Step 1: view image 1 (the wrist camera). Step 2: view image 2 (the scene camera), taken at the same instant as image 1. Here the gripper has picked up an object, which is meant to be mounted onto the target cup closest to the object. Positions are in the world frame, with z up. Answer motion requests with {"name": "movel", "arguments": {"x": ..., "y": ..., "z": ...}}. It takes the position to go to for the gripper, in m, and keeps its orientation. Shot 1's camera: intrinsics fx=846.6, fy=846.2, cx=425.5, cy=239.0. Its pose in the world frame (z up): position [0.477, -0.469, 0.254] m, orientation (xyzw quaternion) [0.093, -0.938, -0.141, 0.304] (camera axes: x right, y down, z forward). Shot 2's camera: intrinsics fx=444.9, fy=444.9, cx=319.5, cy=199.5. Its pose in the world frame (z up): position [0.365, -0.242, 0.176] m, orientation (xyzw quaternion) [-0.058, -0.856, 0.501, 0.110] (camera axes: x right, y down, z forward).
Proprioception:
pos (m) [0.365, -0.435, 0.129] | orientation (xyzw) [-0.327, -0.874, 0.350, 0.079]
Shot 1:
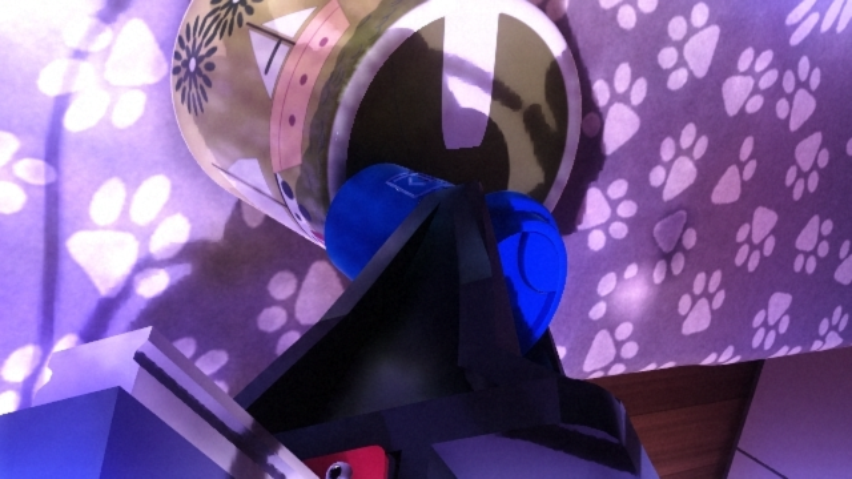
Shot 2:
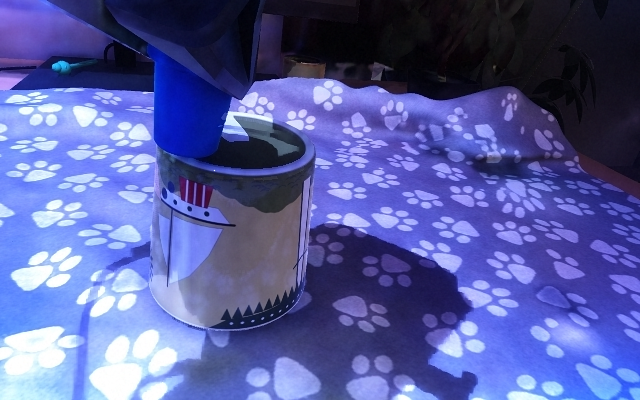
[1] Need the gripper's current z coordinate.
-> 0.129 m
